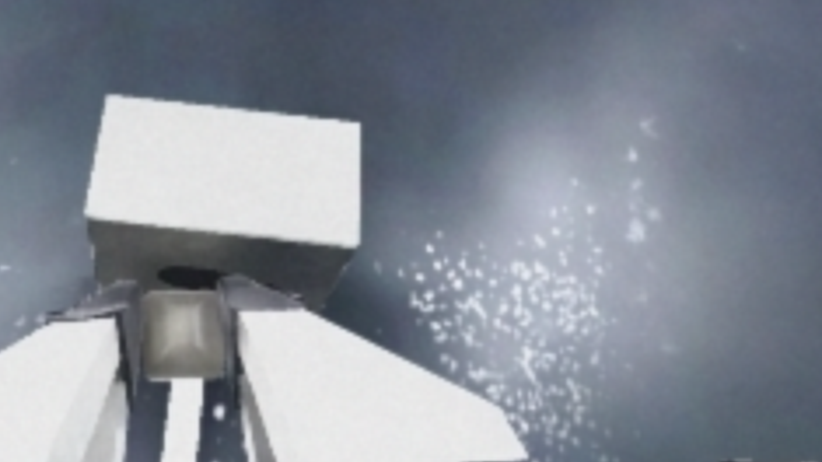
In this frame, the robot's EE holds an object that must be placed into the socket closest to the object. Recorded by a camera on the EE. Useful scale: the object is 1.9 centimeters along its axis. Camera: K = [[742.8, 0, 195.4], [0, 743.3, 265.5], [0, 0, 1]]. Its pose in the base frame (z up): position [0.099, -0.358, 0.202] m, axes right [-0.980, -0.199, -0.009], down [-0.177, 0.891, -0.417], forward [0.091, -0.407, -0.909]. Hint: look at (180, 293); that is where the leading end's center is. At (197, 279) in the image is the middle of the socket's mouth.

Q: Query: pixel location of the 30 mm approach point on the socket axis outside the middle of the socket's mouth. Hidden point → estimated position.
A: (183, 411)
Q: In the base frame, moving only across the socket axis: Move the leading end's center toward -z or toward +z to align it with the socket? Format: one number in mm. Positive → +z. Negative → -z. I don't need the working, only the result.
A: 0
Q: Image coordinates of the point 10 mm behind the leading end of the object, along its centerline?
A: (182, 336)
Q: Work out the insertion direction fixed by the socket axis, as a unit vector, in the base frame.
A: [0.10, -1.00, 0.00]
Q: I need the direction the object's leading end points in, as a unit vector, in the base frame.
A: [0.25, -0.97, 0.01]
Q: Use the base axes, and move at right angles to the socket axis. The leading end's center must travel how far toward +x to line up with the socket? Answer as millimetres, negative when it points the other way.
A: -3
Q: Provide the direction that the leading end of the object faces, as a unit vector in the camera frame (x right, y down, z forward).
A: [-0.05, -0.91, 0.40]
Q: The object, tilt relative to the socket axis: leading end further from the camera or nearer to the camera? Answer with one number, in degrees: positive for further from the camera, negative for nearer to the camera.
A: -0.3
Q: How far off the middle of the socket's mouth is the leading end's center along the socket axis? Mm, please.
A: 4 mm
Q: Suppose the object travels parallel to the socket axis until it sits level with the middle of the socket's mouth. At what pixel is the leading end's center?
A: (182, 277)
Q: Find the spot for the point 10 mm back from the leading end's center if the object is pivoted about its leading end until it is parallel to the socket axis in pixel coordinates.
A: (175, 336)
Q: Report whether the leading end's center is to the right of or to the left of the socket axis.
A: Left
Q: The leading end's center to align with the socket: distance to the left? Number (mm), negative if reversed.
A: -3
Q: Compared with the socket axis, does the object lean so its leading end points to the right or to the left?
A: Left
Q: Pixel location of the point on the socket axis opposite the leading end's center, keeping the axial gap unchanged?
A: (196, 295)
